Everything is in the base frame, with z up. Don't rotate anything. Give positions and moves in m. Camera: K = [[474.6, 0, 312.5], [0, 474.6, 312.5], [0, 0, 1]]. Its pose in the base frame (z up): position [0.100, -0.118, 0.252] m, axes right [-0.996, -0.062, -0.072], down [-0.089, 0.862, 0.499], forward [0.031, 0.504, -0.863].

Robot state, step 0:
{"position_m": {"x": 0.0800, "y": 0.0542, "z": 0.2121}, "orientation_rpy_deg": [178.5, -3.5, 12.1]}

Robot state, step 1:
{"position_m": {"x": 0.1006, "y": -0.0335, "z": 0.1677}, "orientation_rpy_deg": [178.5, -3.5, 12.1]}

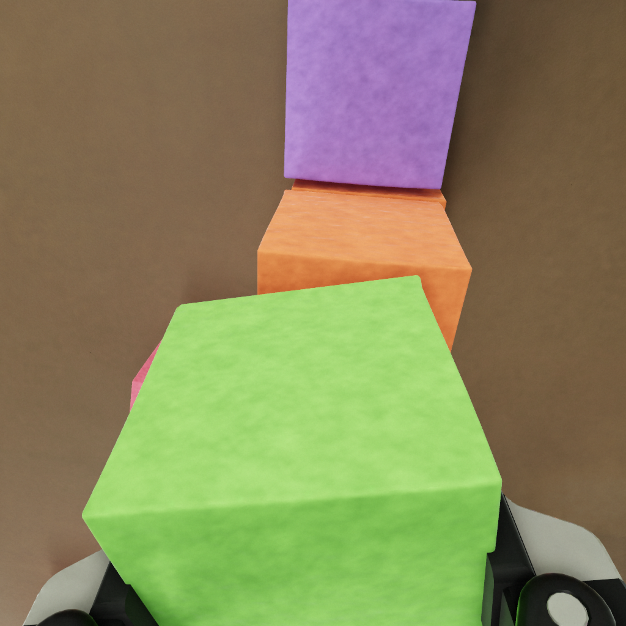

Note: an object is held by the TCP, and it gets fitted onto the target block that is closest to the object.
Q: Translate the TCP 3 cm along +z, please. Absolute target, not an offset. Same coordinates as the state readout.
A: {"x": 0.1006, "y": -0.0335, "z": 0.1977}
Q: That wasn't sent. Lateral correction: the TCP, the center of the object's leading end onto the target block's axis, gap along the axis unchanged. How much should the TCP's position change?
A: {"x": -0.0110, "y": -0.0008, "z": 0.0000}
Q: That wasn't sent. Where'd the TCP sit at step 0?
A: {"x": 0.0800, "y": 0.0542, "z": 0.2121}
